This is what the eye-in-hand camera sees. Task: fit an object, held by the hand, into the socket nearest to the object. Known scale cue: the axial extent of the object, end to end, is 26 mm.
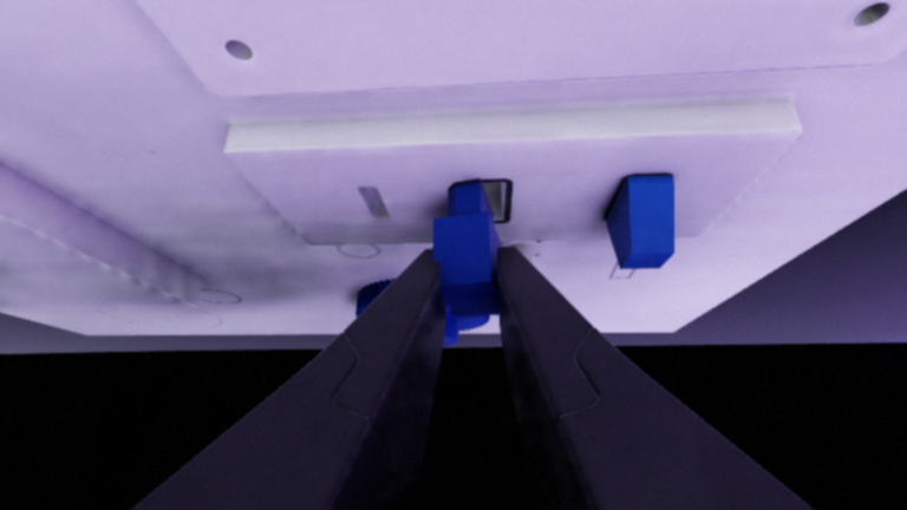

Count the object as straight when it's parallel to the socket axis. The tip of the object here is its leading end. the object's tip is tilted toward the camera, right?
no

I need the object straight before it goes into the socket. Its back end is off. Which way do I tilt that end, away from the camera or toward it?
Away from the camera.

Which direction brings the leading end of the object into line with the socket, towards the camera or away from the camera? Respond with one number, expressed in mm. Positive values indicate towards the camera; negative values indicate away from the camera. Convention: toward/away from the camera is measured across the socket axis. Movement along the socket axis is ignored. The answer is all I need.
-3

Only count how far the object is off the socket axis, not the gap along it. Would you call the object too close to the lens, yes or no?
Yes

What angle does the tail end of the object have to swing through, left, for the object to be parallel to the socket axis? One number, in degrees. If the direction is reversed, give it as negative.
1

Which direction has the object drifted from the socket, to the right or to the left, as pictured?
It has drifted to the left.

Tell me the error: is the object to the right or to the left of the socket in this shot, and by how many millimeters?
To the left, 3 millimeters

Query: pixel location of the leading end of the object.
[470, 200]

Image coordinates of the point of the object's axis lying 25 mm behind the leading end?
[472, 297]

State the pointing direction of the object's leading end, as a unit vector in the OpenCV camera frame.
[0.00, -0.90, 0.43]

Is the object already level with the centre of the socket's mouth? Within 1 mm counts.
Yes

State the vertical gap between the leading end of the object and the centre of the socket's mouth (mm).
1 mm

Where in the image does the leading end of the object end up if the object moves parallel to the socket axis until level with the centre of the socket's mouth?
[470, 197]

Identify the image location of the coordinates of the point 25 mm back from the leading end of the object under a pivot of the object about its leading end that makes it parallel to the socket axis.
[471, 298]

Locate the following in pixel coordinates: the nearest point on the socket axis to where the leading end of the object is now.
[482, 206]
